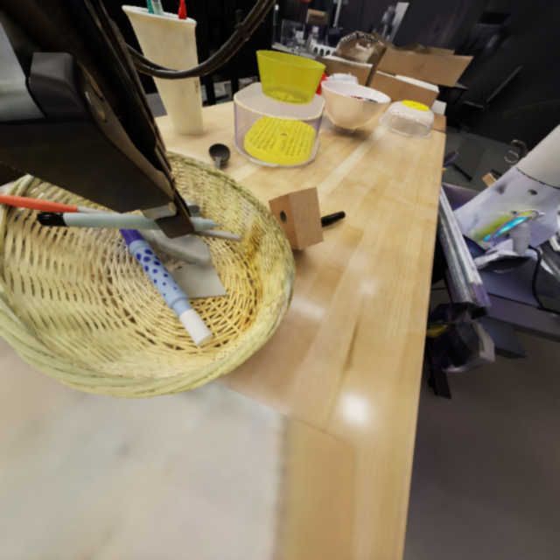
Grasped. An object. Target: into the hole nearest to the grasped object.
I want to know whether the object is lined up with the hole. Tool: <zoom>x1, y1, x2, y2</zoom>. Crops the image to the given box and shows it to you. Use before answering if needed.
<zoom>150, 160, 290, 300</zoom>
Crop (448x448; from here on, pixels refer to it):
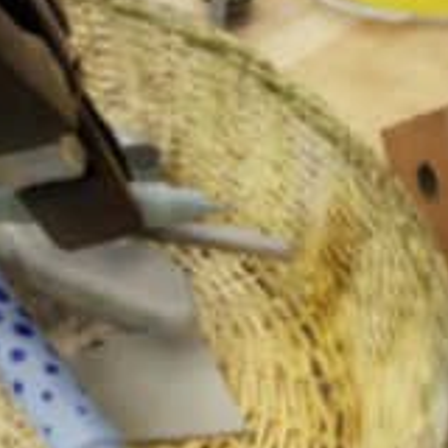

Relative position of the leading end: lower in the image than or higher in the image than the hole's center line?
Higher

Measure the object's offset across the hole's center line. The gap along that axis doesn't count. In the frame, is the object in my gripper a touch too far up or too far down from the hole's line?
up

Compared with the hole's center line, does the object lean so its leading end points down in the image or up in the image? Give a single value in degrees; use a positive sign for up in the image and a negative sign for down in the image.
-16

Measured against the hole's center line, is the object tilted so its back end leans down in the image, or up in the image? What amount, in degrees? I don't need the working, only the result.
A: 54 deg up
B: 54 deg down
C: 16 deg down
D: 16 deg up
D

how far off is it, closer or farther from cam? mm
farther, 6.2 mm

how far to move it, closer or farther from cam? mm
closer, 6.2 mm
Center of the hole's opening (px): [427, 182]
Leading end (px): [231, 207]
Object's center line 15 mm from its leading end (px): [174, 205]
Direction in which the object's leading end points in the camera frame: [0.87, -0.12, 0.48]
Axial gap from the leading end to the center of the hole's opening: 61.0 mm
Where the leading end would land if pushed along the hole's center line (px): [412, 160]
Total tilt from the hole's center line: 16 deg
